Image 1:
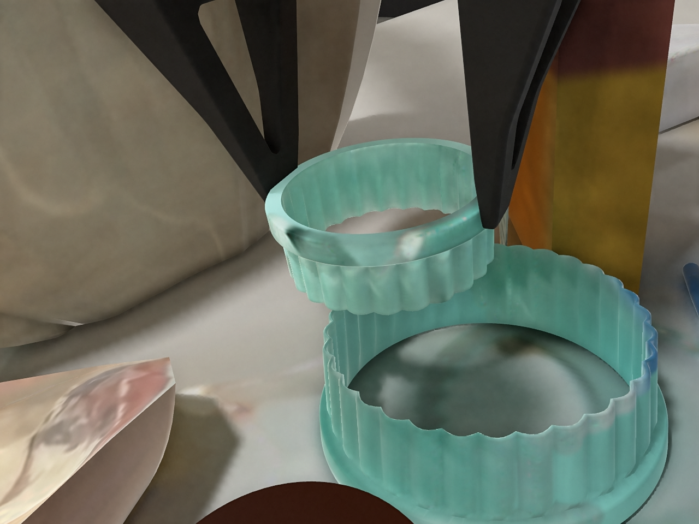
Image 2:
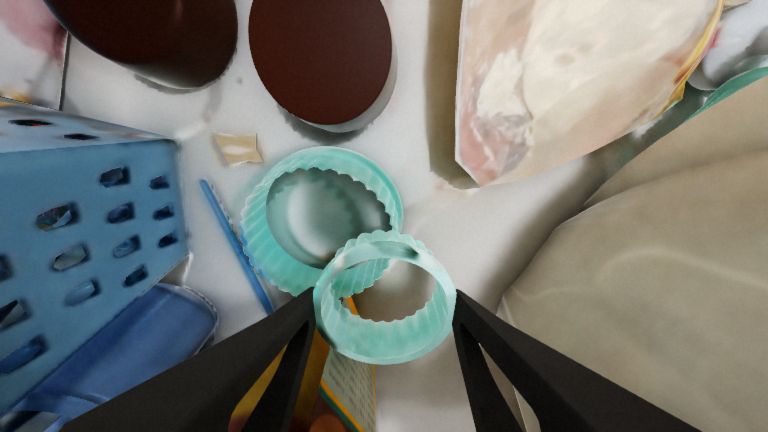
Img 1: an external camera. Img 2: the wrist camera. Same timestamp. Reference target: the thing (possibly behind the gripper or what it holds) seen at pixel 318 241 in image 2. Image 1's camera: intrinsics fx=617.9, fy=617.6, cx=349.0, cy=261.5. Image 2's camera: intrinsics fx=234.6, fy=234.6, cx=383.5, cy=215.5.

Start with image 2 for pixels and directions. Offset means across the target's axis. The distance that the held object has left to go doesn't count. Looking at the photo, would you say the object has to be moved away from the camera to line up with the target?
No
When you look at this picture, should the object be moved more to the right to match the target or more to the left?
left
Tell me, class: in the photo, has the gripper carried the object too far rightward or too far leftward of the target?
It has carried it too far rightward.
